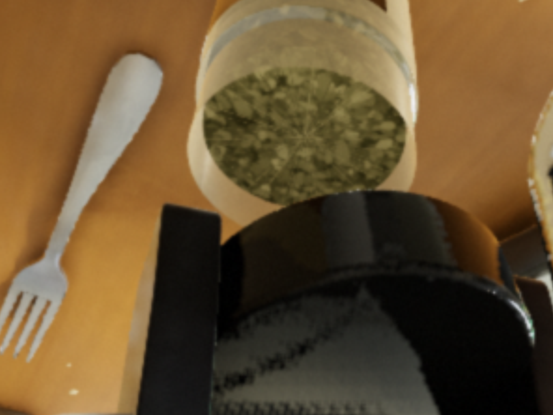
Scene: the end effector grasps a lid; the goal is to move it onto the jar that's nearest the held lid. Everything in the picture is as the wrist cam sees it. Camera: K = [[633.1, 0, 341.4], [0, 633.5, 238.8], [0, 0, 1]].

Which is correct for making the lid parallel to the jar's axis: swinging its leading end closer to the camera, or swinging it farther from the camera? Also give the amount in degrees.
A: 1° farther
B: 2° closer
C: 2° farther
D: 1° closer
B

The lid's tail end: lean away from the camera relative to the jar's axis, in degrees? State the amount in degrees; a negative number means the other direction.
-2

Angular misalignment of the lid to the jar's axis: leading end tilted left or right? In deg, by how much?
left, 8°

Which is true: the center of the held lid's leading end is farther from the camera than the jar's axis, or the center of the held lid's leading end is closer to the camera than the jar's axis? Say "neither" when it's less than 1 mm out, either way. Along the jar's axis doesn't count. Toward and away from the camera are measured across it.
neither
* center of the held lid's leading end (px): (350, 307)
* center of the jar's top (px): (304, 137)
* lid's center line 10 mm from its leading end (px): (361, 367)
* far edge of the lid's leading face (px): (343, 390)
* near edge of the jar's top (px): (305, 45)
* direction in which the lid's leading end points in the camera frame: [-0.14, -0.71, 0.69]
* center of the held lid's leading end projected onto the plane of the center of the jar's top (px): (351, 141)
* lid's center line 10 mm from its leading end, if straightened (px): (350, 369)
